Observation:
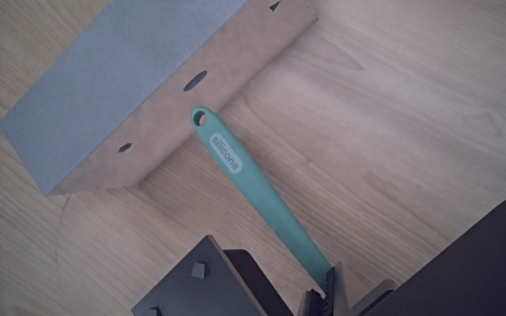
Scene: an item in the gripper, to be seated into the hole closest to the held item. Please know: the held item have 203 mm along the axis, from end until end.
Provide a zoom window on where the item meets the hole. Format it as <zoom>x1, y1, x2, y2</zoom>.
<zoom>90, 40, 280, 230</zoom>
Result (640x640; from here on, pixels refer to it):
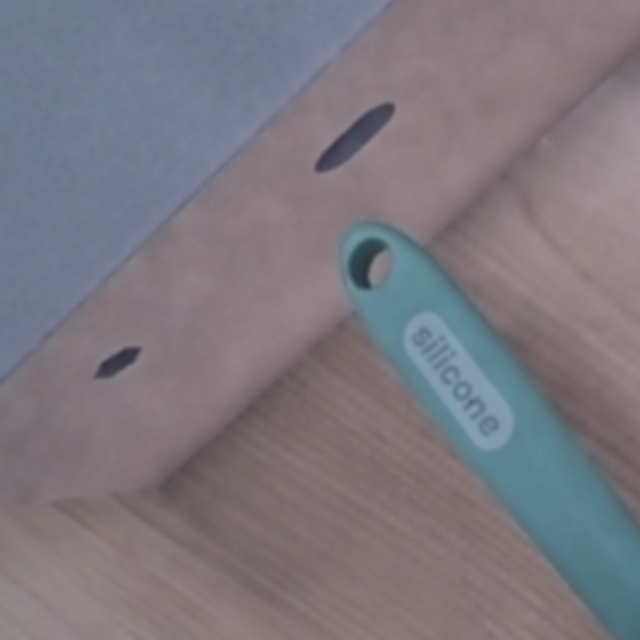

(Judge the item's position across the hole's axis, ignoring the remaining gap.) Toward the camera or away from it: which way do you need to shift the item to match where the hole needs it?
Away

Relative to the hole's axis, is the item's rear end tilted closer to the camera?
Yes

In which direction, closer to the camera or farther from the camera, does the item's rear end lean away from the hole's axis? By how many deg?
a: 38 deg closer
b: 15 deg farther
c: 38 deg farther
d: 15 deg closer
d
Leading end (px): (352, 232)
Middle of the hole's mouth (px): (355, 138)
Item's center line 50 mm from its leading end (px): (543, 476)
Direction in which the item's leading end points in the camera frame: [-0.57, -0.70, 0.43]
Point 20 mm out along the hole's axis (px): (431, 237)

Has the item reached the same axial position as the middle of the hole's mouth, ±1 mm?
No
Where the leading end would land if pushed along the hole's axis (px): (300, 163)
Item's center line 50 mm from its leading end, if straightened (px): (555, 500)
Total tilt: 16 deg
